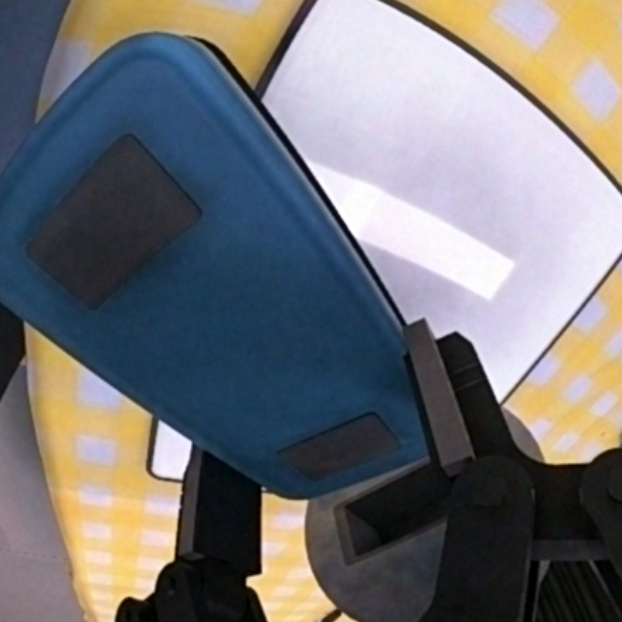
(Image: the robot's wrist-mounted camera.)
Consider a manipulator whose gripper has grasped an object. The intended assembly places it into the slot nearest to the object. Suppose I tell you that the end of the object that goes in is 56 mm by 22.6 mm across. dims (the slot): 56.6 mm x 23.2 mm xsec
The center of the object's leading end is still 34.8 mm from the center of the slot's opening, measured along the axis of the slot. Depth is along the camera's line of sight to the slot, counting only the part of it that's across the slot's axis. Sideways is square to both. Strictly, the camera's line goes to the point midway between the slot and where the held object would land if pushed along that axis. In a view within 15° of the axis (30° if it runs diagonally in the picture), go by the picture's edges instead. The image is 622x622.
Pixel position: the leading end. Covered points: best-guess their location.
(367, 448)
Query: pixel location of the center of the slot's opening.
(414, 499)
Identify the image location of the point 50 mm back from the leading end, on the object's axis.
(264, 344)
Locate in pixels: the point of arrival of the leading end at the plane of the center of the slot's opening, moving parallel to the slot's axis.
(409, 493)
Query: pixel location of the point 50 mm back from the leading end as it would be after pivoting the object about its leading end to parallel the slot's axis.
(264, 341)
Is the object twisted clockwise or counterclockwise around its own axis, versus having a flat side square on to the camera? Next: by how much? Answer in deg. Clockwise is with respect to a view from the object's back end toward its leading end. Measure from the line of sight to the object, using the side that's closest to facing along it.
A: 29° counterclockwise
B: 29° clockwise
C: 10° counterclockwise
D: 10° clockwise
B
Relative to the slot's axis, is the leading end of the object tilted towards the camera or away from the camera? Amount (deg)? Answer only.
away, 1°
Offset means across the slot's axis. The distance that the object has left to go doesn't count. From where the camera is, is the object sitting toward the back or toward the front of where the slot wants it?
back
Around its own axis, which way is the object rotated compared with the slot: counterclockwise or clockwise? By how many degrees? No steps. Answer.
clockwise, 8°
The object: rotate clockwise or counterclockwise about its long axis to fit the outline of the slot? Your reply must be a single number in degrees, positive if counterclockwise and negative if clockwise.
+8
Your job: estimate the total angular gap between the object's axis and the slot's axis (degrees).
1°
